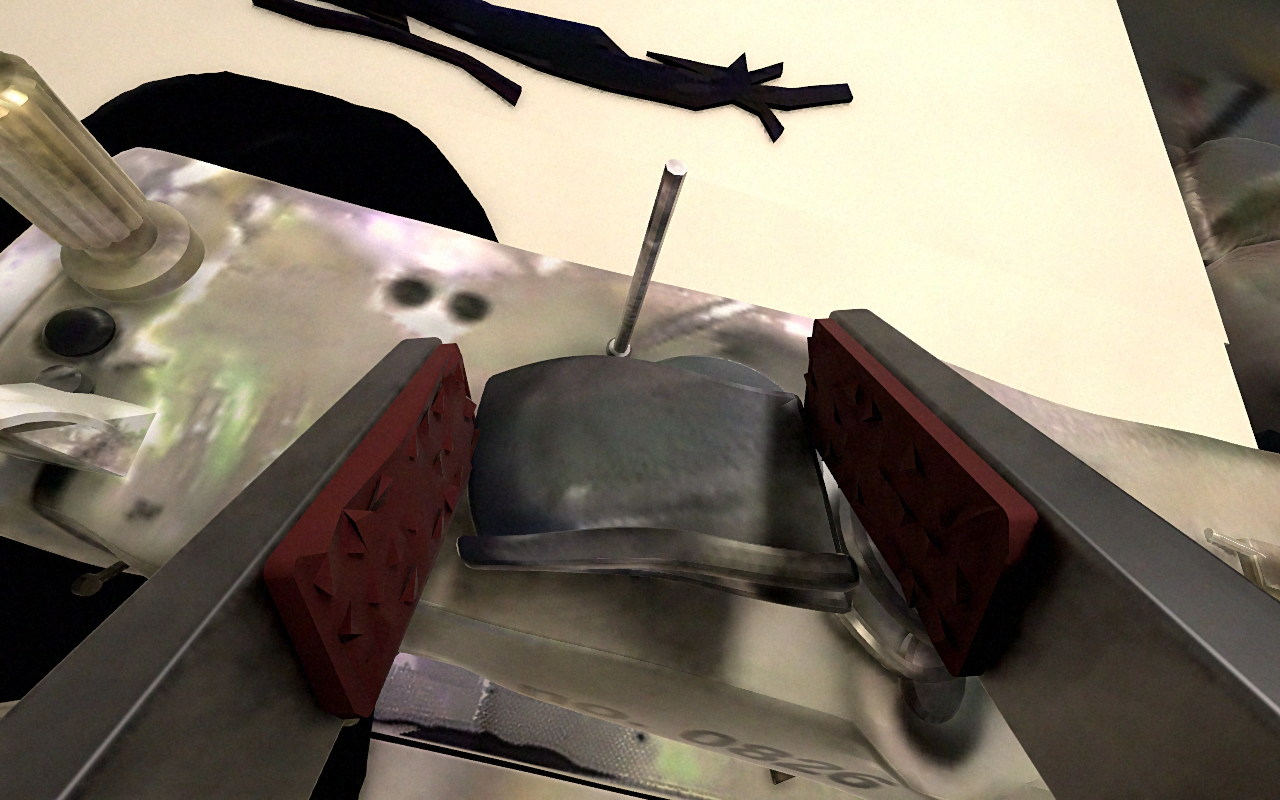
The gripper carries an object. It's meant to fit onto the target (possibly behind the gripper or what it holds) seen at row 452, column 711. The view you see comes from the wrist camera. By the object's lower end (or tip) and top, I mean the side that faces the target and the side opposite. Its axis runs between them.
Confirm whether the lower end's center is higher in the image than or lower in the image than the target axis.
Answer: Lower
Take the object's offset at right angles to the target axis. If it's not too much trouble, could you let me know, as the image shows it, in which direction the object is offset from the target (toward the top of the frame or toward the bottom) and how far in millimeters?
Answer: Toward the bottom of the frame, 7.4 mm
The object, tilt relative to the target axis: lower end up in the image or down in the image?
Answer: Down
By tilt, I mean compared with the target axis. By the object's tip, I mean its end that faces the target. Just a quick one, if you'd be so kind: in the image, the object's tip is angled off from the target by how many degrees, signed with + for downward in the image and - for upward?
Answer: +4.7°
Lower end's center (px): (650, 465)
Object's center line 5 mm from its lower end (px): (650, 450)
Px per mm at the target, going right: 5.7
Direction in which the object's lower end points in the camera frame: [0.03, 0.49, 0.87]
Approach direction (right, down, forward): [-0.17, 0.41, 0.90]
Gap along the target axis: 14.4 mm
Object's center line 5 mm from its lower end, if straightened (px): (658, 453)
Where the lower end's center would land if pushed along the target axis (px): (633, 491)
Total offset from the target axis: 15.3 mm
